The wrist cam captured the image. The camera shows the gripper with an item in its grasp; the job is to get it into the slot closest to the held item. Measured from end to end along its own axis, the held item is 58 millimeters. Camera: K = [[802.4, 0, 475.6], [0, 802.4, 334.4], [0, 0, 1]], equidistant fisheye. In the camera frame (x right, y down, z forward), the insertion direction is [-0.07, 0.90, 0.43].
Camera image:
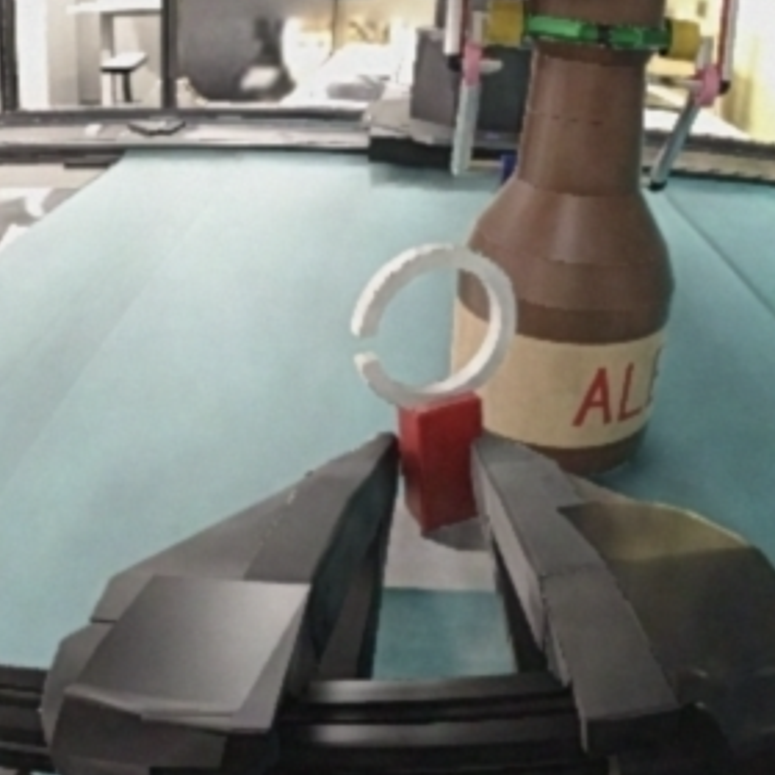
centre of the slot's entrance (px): (487, 533)
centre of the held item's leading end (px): (444, 512)
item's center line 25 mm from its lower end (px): (439, 409)
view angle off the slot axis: 50°
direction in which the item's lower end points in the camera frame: [0.02, 0.90, 0.44]
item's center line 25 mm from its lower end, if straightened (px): (451, 409)
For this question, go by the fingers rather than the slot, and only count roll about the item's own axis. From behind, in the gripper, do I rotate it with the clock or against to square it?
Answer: with
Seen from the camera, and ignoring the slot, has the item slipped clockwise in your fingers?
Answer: No
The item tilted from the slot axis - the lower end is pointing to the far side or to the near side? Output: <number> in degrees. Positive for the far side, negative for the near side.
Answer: 0
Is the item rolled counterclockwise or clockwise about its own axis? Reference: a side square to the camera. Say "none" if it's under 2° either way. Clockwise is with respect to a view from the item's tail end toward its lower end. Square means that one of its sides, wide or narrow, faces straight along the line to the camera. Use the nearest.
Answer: counterclockwise
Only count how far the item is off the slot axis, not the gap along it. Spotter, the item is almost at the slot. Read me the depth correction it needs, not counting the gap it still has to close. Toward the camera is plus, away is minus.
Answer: -3 mm
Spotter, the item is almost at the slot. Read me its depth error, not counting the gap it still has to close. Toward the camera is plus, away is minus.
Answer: +3 mm
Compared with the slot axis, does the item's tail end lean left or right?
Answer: left
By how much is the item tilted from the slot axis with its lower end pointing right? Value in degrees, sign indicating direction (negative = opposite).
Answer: 5
